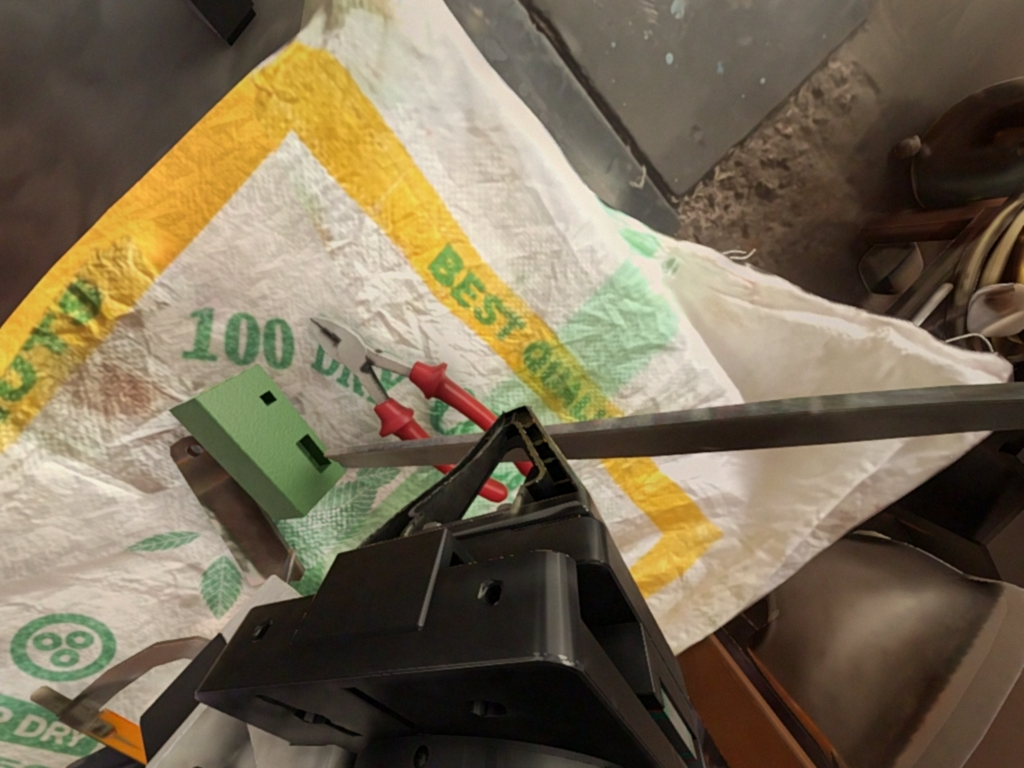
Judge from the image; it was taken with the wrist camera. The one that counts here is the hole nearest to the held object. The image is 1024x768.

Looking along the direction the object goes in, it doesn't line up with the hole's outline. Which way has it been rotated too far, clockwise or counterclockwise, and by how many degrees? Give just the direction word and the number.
counterclockwise 24.9
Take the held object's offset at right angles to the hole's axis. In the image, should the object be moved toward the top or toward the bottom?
Top
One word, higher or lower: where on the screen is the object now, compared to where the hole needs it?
lower
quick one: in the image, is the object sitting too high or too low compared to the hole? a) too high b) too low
b
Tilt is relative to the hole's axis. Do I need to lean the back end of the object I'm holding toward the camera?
No.
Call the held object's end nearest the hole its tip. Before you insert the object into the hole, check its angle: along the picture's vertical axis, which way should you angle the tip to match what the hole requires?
Down
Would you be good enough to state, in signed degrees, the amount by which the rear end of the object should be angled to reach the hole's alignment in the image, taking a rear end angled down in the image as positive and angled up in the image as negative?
-4.1°
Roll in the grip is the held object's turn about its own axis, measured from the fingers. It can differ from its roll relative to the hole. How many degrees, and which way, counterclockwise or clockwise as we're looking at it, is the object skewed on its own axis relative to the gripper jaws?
19.1 degrees counterclockwise
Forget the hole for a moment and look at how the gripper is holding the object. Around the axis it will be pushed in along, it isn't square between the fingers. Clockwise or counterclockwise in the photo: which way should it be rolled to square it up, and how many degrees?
clockwise, 19.1 degrees
